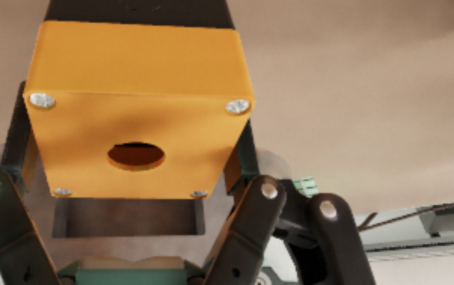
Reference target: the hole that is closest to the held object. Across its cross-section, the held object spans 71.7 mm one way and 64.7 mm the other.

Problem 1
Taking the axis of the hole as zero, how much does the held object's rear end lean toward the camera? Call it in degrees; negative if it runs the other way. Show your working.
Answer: Leading end at [132, 138]
50 mm back along its center line: [137, 72]
If it were straight, that would be at [128, 81]
The difference has a component of 7.9 px away from the camera
At about 2.0 px/mm, that's 7.9 / 2.0 = 4.0 mm
Its rear end leans asin(4.0 / 50) = 5° that way, so its leading end points toward the camera
=> -5
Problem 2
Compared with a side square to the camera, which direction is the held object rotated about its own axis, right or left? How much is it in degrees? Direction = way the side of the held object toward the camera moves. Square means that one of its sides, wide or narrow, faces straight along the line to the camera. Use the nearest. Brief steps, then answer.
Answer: Across its leading end, its midline runs from [62, 137] to [199, 140]
Square to the camera, that would run from [63, 133] to [199, 144]
So it's rolled about 4° right
=> Right, 4°
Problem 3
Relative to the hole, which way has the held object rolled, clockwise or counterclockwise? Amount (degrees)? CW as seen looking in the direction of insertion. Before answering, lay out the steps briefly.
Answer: Across its leading end, its midline runs from [62, 137] to [199, 140]
Matched to the hole, that would run from [62, 137] to [199, 140]
So it's rolled about 0°
=> 0°
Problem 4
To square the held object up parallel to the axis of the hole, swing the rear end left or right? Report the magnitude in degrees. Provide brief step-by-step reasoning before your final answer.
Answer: Leading end at [132, 138]
50 mm back along its center line: [137, 72]
If it were straight, that would be at [128, 81]
The difference has a component of 10.2 px right
At about 2.49 px/mm, that's 10.2 / 2.49 = 4.1 mm
Its rear end leans asin(4.1 / 50) = 5° that way, so its leading end points left
=> Left, 5°
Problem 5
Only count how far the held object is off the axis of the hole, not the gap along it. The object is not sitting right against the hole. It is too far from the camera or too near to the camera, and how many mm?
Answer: Too far from the camera, by 6.5 mm.
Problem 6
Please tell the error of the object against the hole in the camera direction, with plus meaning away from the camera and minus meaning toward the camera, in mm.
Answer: +6.5 mm
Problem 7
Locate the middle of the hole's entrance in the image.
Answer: [129, 169]
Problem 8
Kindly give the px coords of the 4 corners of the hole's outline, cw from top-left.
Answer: [66, 115], [193, 113], [206, 235], [50, 238]
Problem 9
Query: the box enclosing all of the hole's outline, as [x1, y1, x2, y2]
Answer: [50, 113, 206, 238]
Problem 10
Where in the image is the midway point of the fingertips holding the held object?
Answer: [137, 83]
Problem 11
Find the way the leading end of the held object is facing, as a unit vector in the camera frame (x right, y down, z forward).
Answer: [-0.08, 0.65, 0.76]
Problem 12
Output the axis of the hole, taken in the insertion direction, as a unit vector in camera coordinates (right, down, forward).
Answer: [-0.01, 0.58, 0.81]
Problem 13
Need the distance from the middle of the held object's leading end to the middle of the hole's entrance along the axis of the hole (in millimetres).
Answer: 23.7 mm
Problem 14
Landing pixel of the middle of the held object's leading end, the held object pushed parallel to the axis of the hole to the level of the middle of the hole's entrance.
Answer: [133, 158]
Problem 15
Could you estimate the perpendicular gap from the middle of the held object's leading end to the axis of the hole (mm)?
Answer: 7.0 mm
